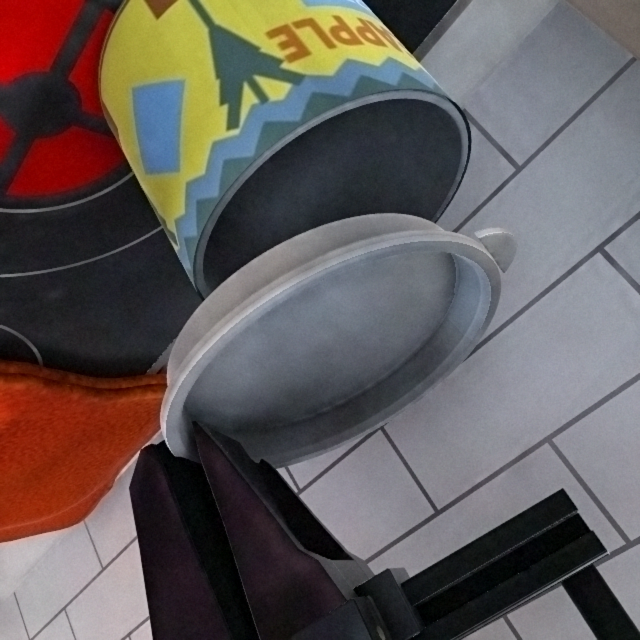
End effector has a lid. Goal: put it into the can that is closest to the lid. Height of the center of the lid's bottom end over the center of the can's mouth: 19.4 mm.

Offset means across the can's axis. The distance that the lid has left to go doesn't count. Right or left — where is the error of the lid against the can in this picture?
Left

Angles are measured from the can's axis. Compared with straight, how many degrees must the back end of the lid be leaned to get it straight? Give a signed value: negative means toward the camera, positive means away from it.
+7°

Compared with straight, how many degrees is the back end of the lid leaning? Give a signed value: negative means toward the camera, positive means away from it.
-7°
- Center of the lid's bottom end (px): [320, 333]
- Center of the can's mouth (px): [339, 224]
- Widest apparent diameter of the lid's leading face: 320 px
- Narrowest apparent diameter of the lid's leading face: 163 px
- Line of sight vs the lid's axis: 60°
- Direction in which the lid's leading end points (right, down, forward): [-0.43, -0.74, 0.51]
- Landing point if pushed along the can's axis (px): [273, 257]
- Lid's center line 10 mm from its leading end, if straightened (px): [347, 377]
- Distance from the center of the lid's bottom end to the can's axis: 15.0 mm
